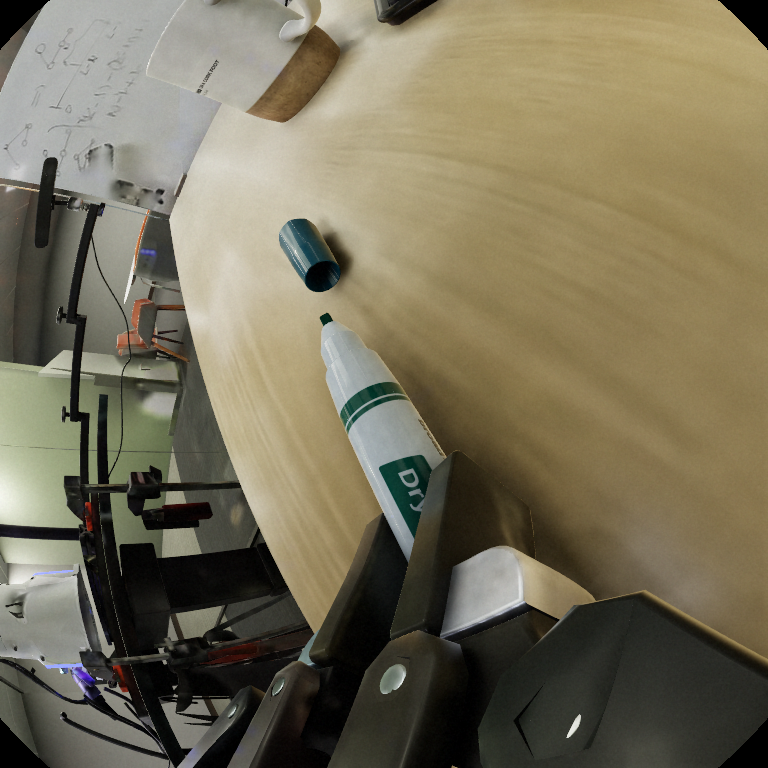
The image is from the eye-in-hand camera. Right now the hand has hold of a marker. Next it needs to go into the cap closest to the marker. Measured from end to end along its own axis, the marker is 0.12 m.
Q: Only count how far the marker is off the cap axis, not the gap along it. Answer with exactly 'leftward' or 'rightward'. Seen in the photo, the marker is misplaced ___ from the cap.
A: leftward
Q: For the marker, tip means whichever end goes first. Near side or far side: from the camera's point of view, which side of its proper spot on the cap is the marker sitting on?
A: Near side
